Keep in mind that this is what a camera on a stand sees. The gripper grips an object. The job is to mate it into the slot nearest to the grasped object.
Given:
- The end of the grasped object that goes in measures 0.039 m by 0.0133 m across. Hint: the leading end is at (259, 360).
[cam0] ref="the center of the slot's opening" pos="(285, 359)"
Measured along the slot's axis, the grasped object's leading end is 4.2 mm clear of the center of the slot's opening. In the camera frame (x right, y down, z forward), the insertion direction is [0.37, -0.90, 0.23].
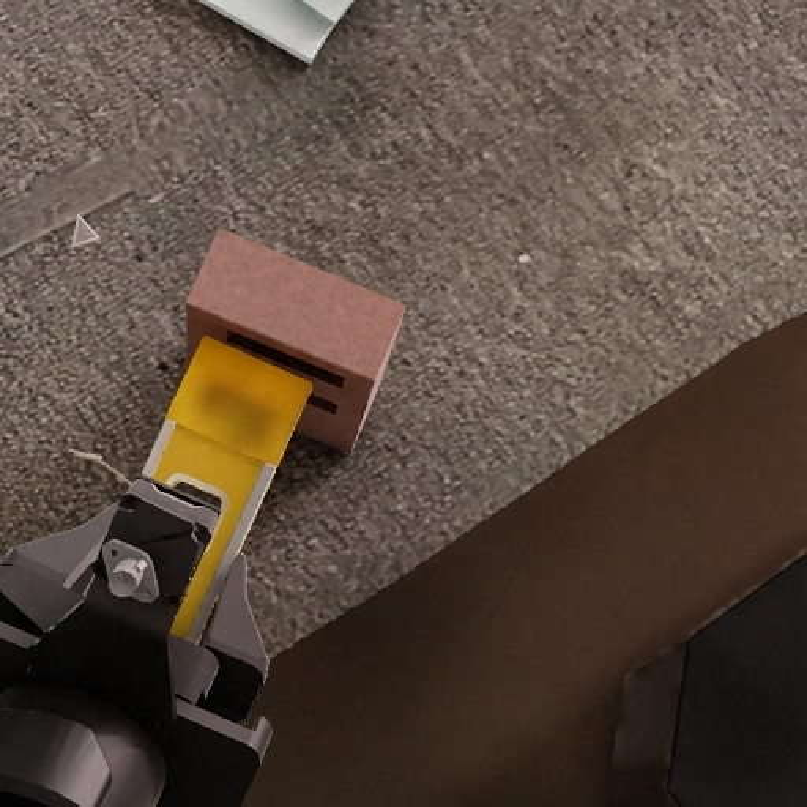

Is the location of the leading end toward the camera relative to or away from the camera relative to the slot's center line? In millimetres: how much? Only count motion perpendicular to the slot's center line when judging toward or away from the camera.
Unclear from this view: somewhere between 6.0 mm toward and 4.0 mm away. I'd look again from closer, or from another side.
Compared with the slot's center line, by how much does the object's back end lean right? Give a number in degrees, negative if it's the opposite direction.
-1
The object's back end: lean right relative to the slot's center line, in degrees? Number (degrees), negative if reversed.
-1
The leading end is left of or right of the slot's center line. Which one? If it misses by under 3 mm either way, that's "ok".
Left
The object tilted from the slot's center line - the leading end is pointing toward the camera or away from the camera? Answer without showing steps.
Toward
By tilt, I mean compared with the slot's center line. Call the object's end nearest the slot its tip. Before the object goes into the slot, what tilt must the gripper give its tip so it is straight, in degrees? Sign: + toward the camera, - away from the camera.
-9°
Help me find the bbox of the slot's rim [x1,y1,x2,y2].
[226, 329, 345, 388]
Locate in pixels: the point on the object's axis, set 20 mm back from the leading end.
(233, 416)
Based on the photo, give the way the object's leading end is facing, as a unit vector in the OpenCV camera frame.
[0.40, -0.91, 0.08]
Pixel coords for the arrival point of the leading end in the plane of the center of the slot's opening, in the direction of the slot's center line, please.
(263, 348)
